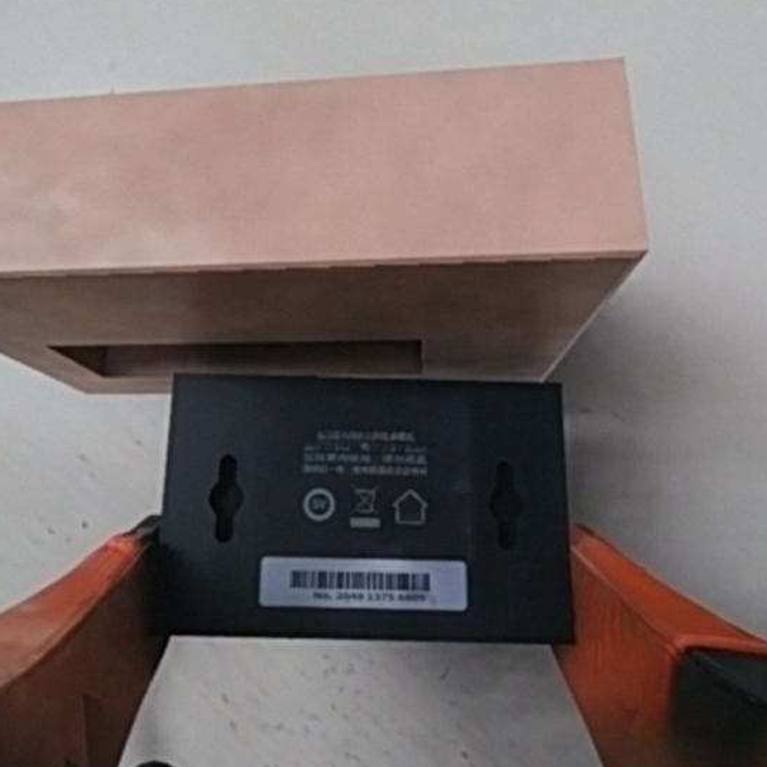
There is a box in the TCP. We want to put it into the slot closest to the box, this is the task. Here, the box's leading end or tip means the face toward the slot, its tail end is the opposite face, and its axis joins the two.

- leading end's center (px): (365, 389)
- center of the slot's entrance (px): (243, 361)
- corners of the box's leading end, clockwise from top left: (173, 372), (561, 382), (525, 402), (201, 394)
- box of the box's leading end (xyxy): [173, 372, 561, 402]
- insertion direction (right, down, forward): [0.02, -0.97, 0.26]
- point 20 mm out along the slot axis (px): (237, 445)
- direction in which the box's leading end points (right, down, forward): [0.02, -0.98, 0.19]
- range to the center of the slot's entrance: 12.9 cm
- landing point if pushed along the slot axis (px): (366, 365)

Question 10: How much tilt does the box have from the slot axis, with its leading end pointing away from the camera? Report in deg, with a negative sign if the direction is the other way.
-4

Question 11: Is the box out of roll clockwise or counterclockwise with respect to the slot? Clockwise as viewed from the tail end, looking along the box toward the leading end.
clockwise

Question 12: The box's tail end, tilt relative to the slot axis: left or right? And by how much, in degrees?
0°
